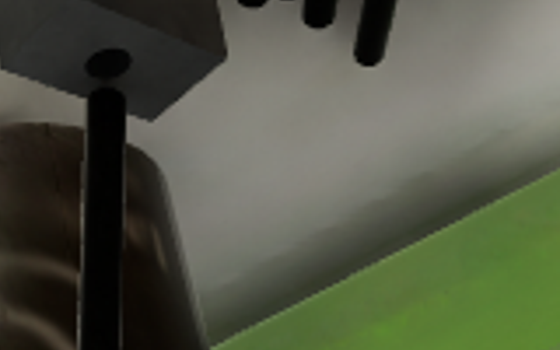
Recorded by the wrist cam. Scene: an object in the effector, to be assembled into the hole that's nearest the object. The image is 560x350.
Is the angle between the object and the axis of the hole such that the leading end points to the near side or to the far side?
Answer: Far side
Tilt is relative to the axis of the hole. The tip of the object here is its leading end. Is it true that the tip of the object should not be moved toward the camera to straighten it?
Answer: No
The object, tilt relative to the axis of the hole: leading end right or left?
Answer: Right
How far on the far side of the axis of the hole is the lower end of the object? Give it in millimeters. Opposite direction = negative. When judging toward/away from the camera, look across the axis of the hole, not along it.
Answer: +2.8
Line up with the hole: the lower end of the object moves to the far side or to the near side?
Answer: Near side
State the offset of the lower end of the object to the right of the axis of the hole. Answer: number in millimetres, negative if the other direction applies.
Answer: -0.9
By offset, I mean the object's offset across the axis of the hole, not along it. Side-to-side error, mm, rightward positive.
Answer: -0.9 mm
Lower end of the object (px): [105, 101]
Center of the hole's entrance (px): [108, 63]
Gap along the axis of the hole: 2.3 mm
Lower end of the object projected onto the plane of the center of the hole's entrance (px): [102, 82]
